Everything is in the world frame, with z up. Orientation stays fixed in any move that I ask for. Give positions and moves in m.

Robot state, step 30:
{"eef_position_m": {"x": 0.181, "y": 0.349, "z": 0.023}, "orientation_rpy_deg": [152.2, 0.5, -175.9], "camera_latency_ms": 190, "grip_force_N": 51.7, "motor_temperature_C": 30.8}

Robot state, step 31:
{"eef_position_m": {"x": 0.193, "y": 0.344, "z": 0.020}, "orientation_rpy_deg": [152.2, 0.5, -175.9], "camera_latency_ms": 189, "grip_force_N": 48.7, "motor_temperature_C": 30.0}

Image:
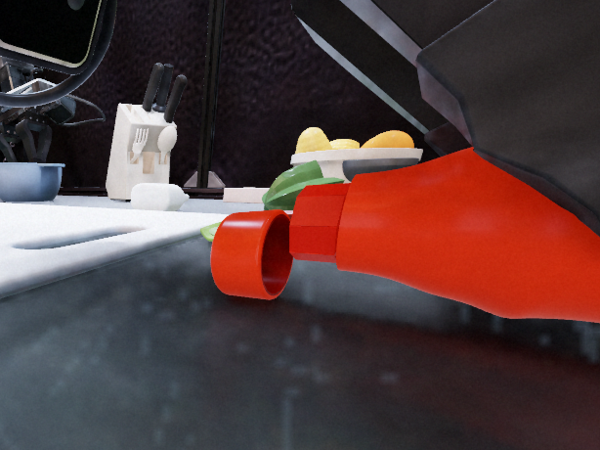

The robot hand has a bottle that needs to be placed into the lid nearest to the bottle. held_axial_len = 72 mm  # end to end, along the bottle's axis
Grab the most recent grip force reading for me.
48.7 N
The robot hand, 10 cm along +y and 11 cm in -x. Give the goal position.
{"x": 0.083, "y": 0.444, "z": 0.020}
